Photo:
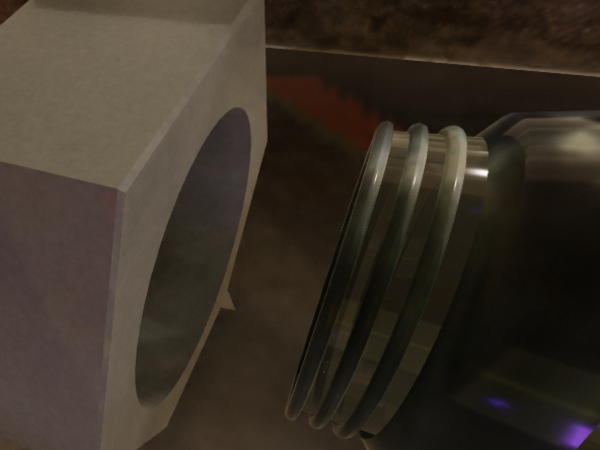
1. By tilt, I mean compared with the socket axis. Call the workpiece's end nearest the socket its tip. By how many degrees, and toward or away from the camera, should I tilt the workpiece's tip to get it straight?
3 degrees, toward the camera.
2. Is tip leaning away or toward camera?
away
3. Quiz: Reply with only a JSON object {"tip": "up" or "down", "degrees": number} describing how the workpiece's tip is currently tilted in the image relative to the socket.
{"tip": "down", "degrees": 3}
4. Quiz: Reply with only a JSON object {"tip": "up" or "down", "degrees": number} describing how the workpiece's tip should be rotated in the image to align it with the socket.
{"tip": "up", "degrees": 3}
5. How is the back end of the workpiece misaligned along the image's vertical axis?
Tilted up
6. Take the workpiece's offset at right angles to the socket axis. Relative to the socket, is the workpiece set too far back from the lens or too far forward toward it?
Too far back from the lens, 3.1 mm.
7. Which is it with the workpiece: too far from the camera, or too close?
Too far from the camera, 3.1 mm.
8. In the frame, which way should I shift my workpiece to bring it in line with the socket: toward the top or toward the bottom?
bottom
